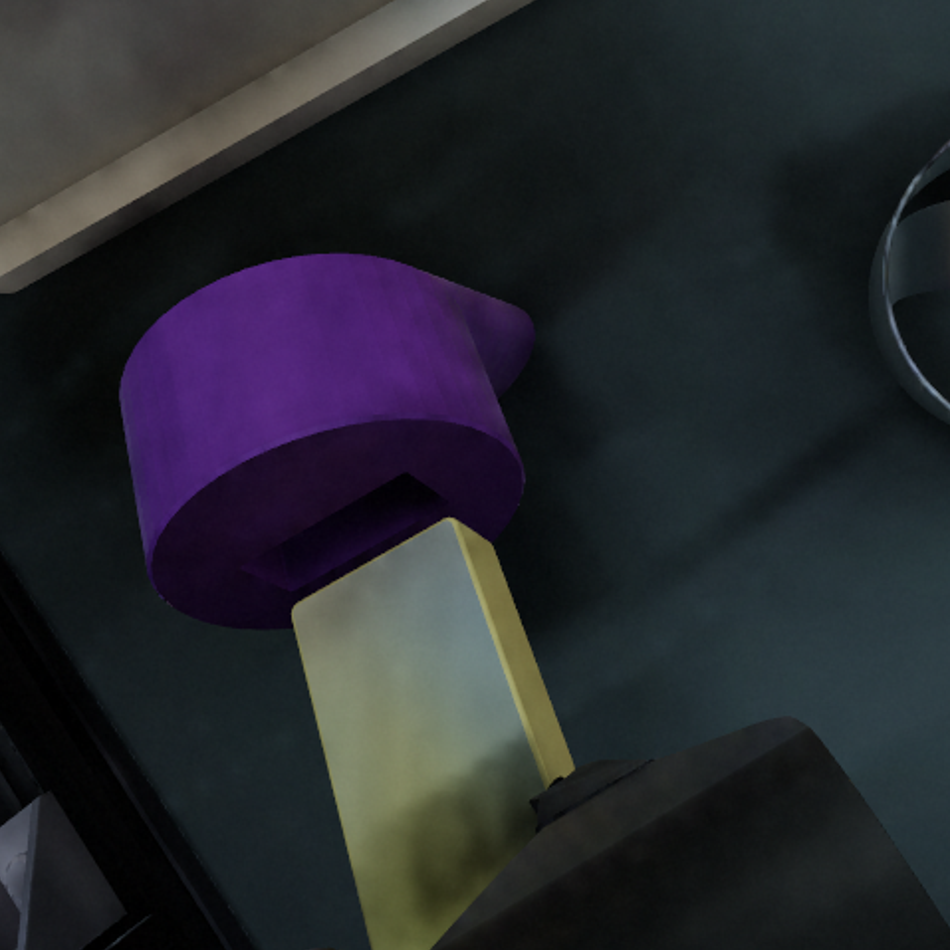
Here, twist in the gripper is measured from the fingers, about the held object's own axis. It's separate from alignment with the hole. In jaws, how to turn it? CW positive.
+5°
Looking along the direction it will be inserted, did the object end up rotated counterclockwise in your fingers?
Yes
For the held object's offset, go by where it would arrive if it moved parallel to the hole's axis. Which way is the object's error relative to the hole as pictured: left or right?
Right
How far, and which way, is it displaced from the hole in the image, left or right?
4 mm right
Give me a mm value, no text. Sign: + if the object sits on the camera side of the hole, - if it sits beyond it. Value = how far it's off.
3
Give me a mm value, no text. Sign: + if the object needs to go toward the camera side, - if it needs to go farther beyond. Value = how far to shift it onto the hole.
-3
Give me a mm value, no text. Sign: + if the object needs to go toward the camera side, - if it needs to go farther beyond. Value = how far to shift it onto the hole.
-3
